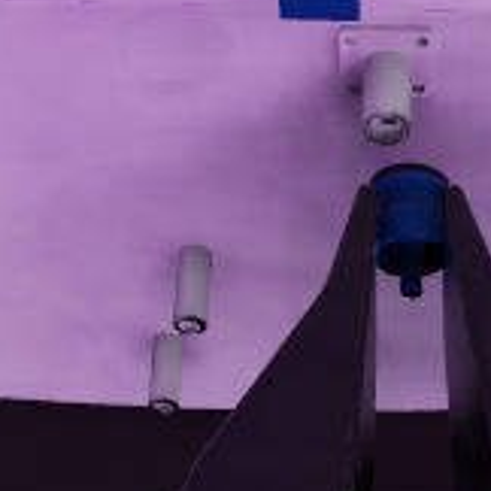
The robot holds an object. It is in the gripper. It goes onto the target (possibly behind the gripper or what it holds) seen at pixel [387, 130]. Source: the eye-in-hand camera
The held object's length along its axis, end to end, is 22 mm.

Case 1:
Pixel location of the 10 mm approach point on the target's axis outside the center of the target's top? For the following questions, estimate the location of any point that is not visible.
(388, 175)

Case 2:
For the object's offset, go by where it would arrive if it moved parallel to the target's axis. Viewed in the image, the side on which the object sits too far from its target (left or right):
Right

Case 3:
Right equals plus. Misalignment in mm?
3.5 mm

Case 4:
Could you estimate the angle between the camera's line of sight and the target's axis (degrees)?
49.9

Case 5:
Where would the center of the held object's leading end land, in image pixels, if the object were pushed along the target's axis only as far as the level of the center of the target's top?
(407, 148)

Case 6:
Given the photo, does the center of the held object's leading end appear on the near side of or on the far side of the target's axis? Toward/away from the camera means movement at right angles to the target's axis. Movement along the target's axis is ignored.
far side

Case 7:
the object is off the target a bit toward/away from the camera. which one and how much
away, 5.1 mm

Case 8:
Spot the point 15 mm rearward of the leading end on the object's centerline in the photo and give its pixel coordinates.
(410, 258)

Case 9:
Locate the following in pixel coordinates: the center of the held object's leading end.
(409, 186)
